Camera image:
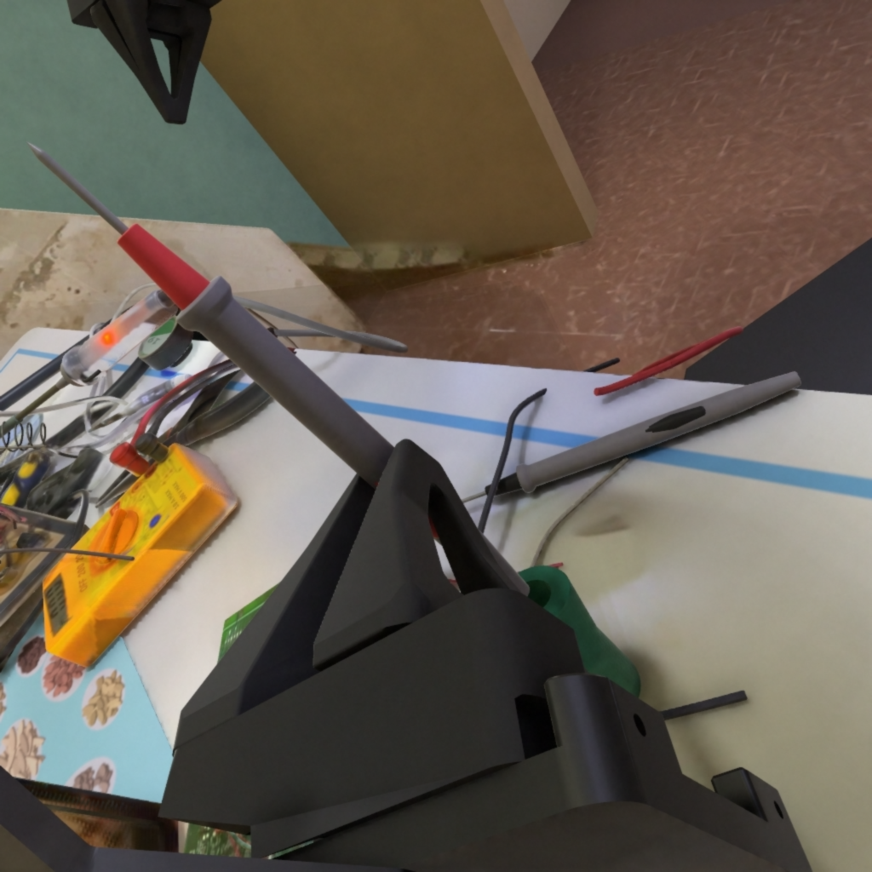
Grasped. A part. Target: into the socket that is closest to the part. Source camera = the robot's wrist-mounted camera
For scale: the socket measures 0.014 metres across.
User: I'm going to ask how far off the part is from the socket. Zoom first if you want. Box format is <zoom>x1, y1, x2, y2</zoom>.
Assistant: <zoom>480, 560, 600, 680</zoom>
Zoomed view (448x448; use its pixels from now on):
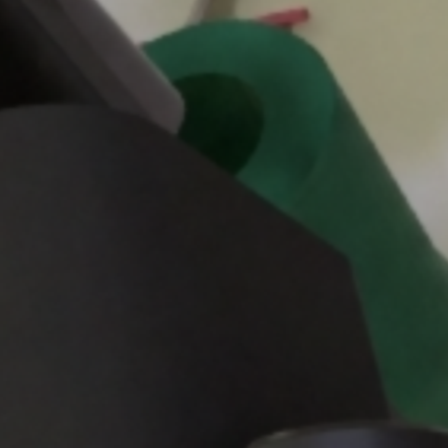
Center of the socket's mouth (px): (184,138)
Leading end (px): (155,123)
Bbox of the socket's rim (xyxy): [107, 73, 264, 208]
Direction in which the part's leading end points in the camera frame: [0.63, 0.63, 0.45]
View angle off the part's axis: 49°
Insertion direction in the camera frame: [0.48, 0.77, 0.43]
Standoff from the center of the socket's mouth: 7.4 mm
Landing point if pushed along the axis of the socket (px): (194,185)
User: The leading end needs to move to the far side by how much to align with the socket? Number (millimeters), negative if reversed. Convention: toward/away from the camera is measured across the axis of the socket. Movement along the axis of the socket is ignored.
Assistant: +5.2
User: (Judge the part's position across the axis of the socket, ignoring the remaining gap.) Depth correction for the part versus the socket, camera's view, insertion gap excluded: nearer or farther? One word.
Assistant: farther
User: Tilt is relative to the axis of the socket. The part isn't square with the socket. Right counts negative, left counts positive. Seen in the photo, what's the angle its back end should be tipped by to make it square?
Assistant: -12°
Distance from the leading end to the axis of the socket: 5.3 mm
